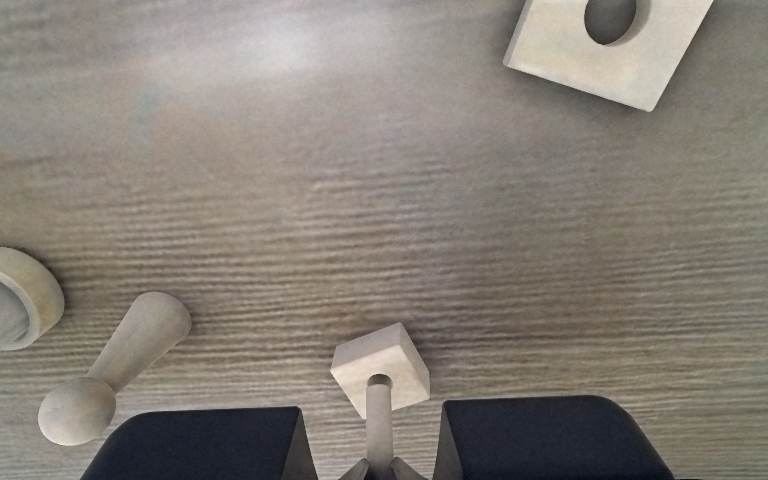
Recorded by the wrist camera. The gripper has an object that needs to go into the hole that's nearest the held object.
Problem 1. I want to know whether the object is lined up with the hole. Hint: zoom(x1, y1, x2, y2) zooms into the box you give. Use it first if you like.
zoom(310, 280, 510, 480)
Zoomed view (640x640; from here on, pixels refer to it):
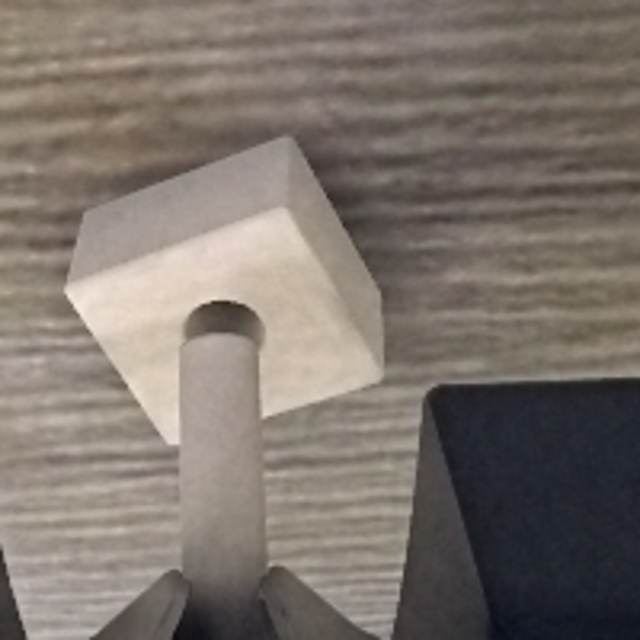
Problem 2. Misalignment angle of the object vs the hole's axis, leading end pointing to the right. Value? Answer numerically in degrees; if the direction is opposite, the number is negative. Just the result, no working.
-7
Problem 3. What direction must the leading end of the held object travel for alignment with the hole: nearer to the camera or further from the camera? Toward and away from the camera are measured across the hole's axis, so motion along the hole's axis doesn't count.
Further
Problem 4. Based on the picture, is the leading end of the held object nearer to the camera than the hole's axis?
Yes
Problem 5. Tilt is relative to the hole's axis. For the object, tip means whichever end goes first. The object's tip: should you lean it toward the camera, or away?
away
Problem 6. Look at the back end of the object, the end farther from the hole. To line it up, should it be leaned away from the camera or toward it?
Toward it
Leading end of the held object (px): [218, 345]
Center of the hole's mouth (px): [224, 334]
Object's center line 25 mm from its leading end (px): [223, 592]
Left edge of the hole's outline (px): [184, 330]
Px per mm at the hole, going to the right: 8.2
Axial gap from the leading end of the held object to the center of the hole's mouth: 11.7 mm
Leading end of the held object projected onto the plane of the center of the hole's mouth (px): [226, 274]
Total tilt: 27 degrees
